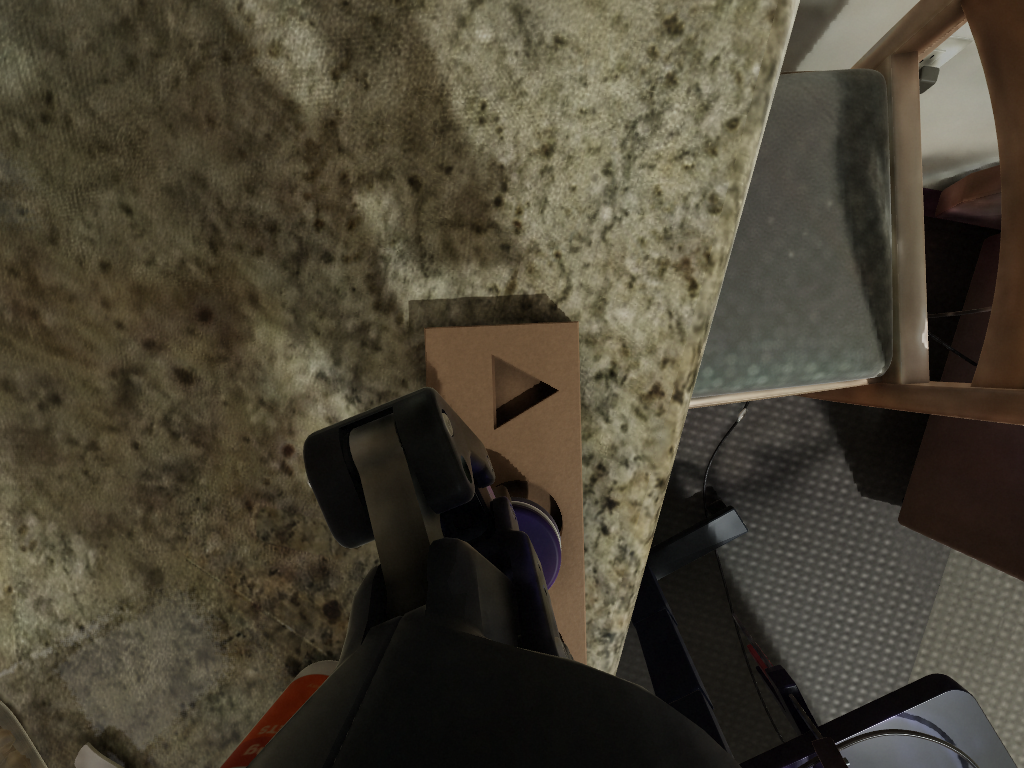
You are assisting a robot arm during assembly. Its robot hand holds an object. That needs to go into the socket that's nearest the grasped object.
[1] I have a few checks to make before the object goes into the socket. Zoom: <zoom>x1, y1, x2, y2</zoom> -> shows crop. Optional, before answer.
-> <zoom>380, 470, 580, 670</zoom>
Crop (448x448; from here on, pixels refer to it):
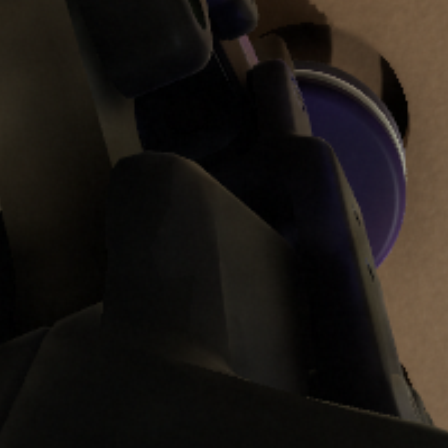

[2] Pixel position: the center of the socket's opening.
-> (310, 120)

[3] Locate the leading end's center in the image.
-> (300, 162)

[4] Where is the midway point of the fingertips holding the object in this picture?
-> (277, 175)

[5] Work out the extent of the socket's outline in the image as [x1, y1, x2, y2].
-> [213, 23, 409, 216]

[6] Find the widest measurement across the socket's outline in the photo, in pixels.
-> 198

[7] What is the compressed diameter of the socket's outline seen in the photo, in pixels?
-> 189

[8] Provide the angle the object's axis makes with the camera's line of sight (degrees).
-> 23

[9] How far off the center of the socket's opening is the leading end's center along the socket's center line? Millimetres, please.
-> 14 mm

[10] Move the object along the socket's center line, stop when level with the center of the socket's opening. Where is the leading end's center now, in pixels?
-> (307, 133)

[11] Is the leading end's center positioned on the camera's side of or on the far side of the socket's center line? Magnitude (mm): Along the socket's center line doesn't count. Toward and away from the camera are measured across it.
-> 3 mm to the far side

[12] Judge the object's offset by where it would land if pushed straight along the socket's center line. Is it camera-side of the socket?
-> No.
